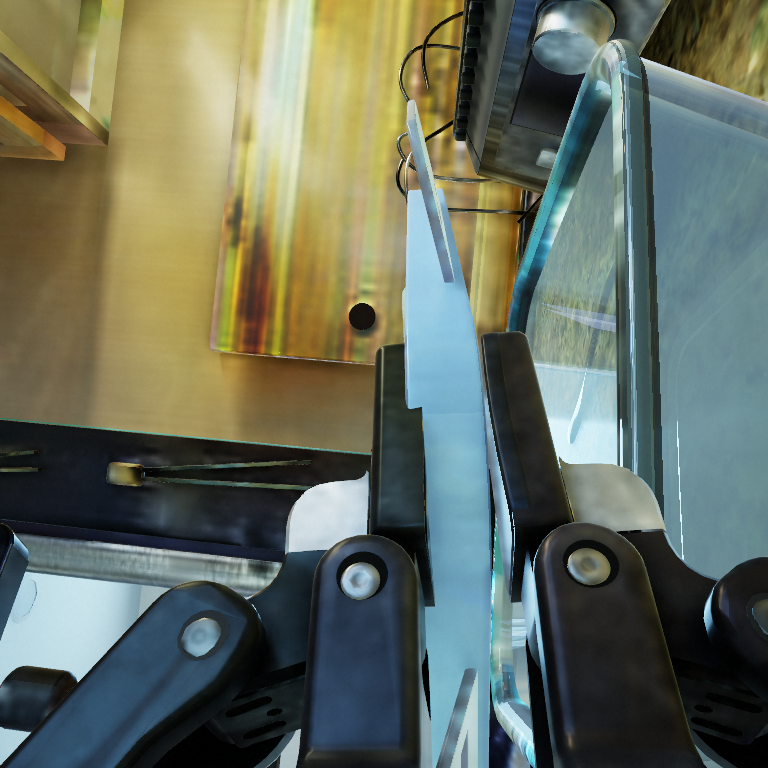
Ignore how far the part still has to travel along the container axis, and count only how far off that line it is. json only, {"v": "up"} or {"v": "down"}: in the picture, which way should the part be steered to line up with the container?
{"v": "up"}
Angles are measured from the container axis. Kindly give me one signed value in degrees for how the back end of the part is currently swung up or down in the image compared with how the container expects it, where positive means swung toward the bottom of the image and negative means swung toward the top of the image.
+7°
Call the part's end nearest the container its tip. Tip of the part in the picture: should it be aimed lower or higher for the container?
lower
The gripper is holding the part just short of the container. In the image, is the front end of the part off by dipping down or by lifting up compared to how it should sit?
up
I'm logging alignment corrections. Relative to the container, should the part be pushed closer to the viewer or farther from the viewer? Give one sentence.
It should be pushed closer to the viewer.
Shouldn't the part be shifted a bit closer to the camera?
Yes
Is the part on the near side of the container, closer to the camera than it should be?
No
